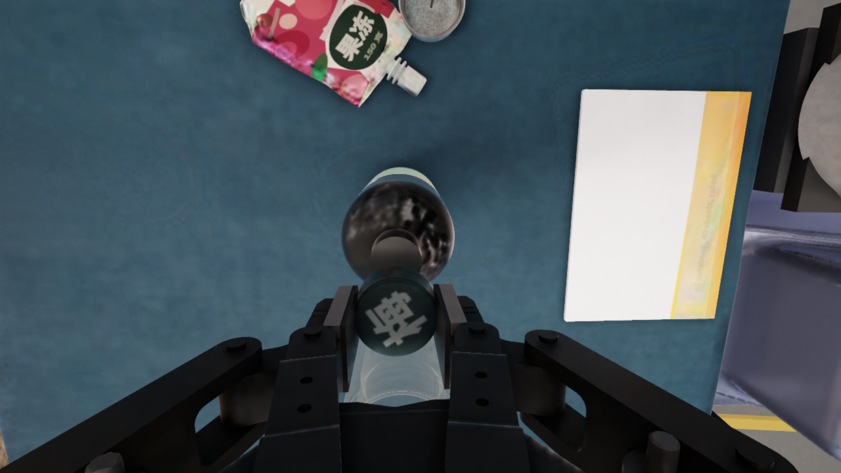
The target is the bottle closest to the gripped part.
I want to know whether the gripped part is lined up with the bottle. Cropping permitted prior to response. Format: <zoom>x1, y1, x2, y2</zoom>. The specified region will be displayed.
<zoom>310, 220, 480, 390</zoom>
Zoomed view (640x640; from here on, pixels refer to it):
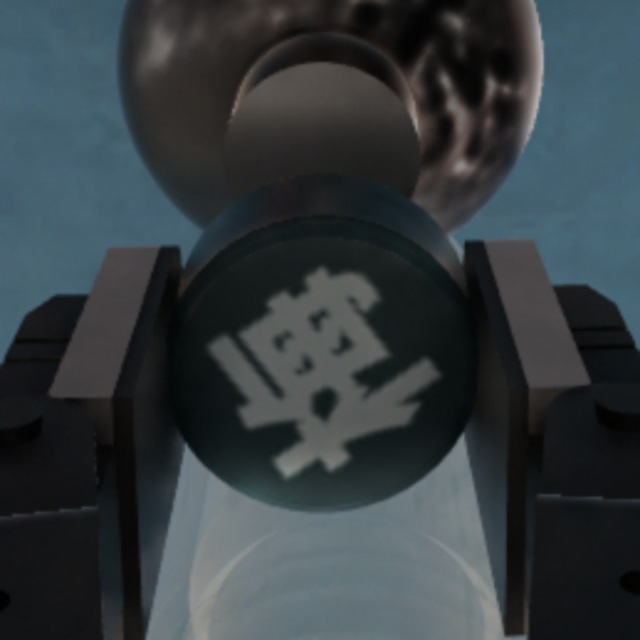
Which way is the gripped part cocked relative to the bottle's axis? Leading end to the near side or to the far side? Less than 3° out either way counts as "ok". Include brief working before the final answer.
Leading end at [323, 311]
10 mm back along its center line: [323, 352]
If it were straight, that would be at [321, 352]
The difference has a component of 0.1 px to the far side
At about 9.74 px/mm, that's 0.1 / 9.74 = 0.0 mm
Its tail end leans asin(0.0 / 10) = 0° that way
So: ok
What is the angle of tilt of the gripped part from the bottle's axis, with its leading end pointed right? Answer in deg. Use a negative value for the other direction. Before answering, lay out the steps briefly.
Leading end at [323, 311]
10 mm back along its center line: [323, 352]
If it were straight, that would be at [321, 352]
The difference has a component of 1.9 px right
At about 10.47 px/mm, that's 1.9 / 10.47 = 0.2 mm
Its tail end leans asin(0.2 / 10) = 1° that way, so its leading end points left
So: -1
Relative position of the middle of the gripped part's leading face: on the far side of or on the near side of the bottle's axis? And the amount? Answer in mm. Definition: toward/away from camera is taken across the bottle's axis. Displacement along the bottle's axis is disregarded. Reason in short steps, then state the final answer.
Leading end at [323, 311], bottle at [322, 158]
Gap along the axis ≈ 33.2 mm
Pushed straight on, it lands at [329, 207]
Its miss has a component of 48.9 px to the far side
Scale that way ≈ 7.83 px/mm
Offset = 48.9 / 7.83 = 6.2 mm
So: Far side, 6.2 mm
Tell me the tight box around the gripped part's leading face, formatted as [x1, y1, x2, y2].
[177, 172, 468, 445]
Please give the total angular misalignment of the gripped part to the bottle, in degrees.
1°
